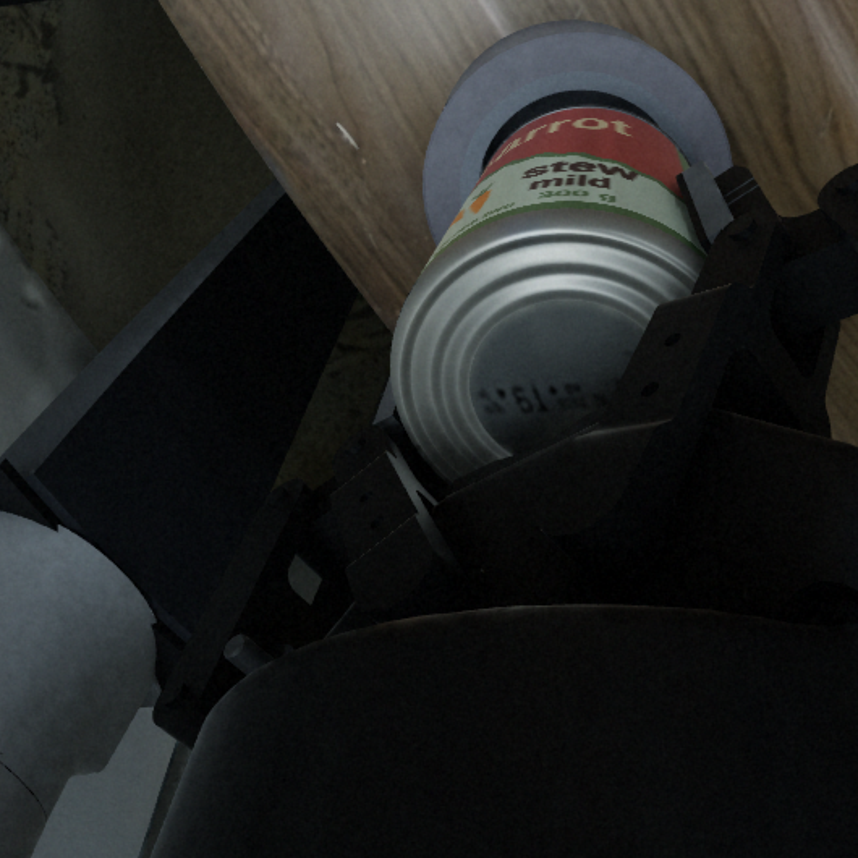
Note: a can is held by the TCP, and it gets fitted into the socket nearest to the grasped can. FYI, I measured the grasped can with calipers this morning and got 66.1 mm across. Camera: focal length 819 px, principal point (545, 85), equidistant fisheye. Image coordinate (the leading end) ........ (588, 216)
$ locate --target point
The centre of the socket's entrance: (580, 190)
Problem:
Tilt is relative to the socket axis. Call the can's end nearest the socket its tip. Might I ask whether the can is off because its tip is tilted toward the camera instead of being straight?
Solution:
No
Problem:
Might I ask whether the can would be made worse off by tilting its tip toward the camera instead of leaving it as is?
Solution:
No
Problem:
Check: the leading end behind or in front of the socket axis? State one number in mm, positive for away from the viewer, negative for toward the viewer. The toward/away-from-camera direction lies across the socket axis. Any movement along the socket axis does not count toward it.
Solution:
-2.7
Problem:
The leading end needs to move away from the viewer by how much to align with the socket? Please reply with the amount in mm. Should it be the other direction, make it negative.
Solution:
2.7
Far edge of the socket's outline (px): (603, 280)
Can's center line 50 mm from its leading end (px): (581, 282)
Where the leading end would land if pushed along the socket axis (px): (579, 182)
